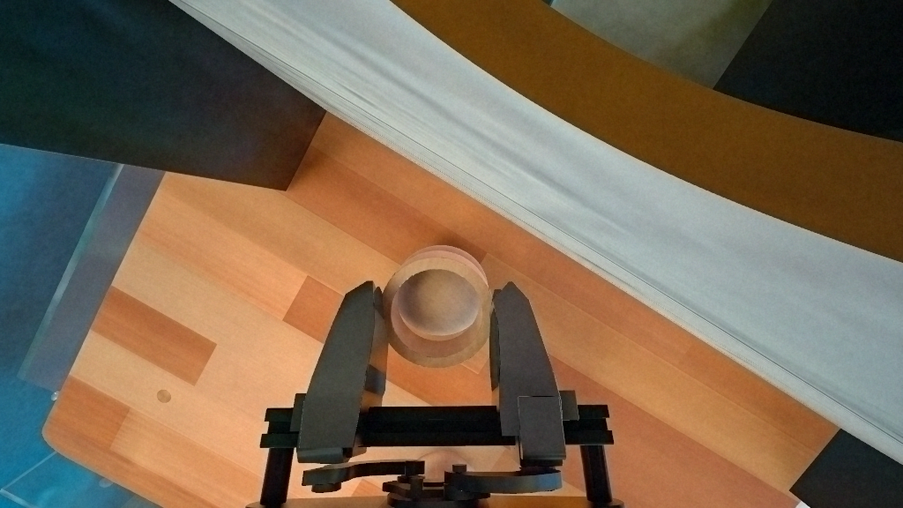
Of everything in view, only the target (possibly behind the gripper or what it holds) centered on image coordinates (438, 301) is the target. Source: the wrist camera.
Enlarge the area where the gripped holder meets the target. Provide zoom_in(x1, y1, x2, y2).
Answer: zoom_in(360, 230, 510, 380)
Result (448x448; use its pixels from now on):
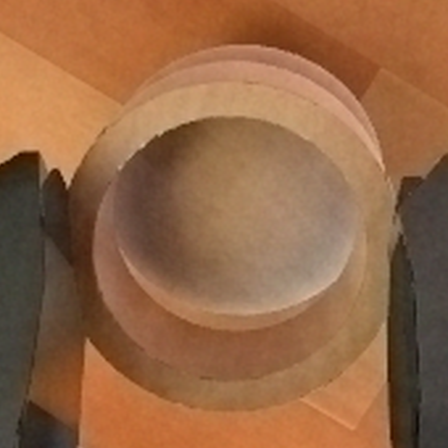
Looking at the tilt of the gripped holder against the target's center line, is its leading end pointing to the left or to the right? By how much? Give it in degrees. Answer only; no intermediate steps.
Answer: Left, 0.2 degrees
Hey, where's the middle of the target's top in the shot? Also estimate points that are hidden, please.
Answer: (233, 213)
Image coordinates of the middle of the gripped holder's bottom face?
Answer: (235, 214)
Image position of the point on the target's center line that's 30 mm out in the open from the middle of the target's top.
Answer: (220, 290)
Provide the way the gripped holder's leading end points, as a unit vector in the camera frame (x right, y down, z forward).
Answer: [0.01, -0.15, 0.99]
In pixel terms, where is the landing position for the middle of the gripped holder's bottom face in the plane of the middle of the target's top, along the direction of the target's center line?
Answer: (235, 211)
